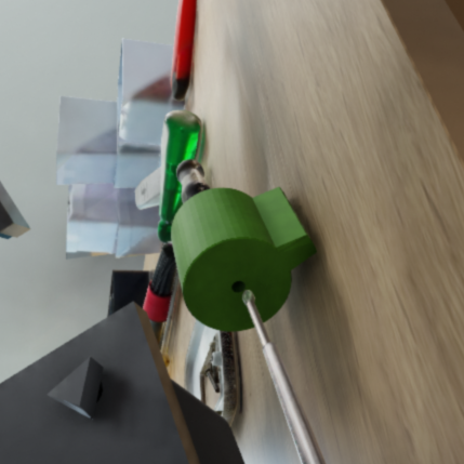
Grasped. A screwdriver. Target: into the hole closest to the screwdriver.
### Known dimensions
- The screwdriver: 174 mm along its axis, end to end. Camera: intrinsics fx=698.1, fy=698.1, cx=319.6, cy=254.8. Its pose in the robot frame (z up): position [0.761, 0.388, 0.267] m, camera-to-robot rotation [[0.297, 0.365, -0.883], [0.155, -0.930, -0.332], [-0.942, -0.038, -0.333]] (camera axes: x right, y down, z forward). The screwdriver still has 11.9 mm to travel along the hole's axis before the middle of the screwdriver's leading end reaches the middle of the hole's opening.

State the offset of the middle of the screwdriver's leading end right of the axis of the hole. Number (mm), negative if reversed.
+2.1
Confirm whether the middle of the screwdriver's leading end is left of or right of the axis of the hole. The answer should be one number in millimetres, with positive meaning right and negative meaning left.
+2.1
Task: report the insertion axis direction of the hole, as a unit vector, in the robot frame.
[-0.99, 0.12, 0.00]
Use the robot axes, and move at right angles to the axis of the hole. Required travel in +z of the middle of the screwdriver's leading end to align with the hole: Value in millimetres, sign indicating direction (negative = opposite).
+0.3
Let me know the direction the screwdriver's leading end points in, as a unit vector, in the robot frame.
[-0.99, 0.13, 0.02]
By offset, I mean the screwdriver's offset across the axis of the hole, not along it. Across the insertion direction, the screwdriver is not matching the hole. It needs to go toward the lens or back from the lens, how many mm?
Back from the lens, 3.9 mm.
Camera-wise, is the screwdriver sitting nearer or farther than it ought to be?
nearer
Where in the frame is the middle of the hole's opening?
(238, 286)
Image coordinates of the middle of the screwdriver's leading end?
(247, 293)
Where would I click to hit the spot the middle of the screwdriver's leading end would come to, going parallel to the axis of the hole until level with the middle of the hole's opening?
(241, 276)
